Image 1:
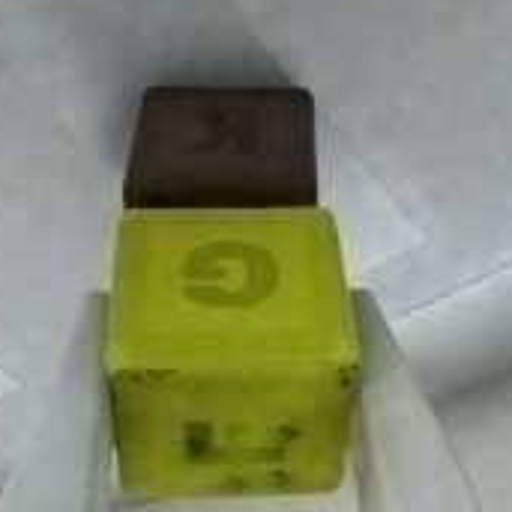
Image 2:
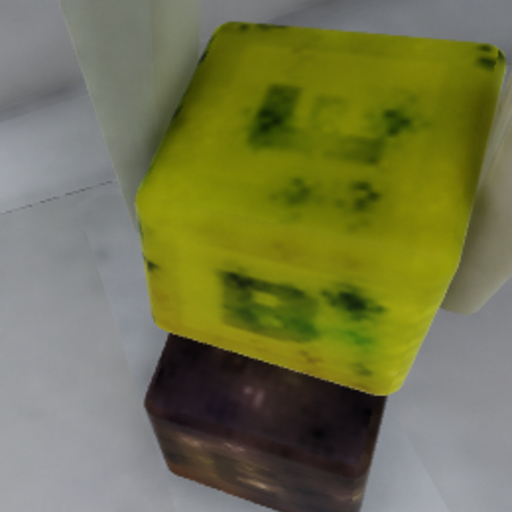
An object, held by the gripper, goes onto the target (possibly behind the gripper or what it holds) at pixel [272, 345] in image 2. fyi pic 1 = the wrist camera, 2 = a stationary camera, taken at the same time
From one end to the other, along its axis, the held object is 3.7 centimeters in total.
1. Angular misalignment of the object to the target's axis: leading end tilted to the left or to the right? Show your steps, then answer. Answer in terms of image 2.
Leading end at [294, 272]
30 mm back along its center line: [312, 153]
If it were straight, that would be at [294, 152]
The difference has a component of 18.1 px to the right
At about 8.32 px/mm, that's 18.1 / 8.32 = 2.2 mm
Its tail end leans asin(2.2 / 30) = 4° that way, so its leading end points to the left
Answer: Left
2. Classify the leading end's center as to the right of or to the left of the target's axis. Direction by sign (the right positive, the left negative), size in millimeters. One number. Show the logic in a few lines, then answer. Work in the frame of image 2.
Leading end at [294, 272], target at [272, 345]
Gap along the axis ≈ 12.6 mm
Pushed straight on, it lands at [294, 311]
Its miss has a component of 23.2 px to the right
Scale that way ≈ 6.23 px/mm
Offset = 23.2 / 6.23 = 3.7 mm
Answer: 3.7
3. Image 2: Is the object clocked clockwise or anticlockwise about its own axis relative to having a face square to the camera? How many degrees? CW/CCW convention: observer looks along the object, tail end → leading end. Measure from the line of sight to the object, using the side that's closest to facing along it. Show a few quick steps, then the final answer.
Across its leading end, its midline runs from [186, 246] to [419, 303]
Square to the camera, that would run from [182, 258] to [421, 289]
So it's rolled about 8° clockwise
Answer: Clockwise, 8°
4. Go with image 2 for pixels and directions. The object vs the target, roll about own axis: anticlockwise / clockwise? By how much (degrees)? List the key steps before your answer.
Across its leading end, its midline runs from [186, 246] to [419, 303]
Matched to the target, that would run from [185, 248] to [419, 301]
So it's rolled about 1° clockwise
Answer: Clockwise, 1°
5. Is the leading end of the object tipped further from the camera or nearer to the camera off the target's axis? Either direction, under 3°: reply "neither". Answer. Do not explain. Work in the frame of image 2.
neither
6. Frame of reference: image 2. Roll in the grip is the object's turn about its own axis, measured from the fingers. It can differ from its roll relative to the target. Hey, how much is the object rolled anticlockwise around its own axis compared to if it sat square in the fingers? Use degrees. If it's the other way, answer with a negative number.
1
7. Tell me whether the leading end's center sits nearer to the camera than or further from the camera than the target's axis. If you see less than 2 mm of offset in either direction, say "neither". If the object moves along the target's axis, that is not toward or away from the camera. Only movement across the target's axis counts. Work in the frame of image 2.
Further
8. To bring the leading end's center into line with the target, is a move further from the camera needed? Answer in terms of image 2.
No
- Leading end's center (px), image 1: [226, 279]
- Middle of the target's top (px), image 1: [220, 261]
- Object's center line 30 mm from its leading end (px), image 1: [231, 407]
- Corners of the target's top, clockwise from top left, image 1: [122, 190], [315, 193], [309, 324], [136, 320]
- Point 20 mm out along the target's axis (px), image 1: [214, 337]
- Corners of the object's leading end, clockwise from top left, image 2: [218, 170], [443, 213], [392, 405], [150, 330]
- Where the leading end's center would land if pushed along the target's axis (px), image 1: [229, 232]
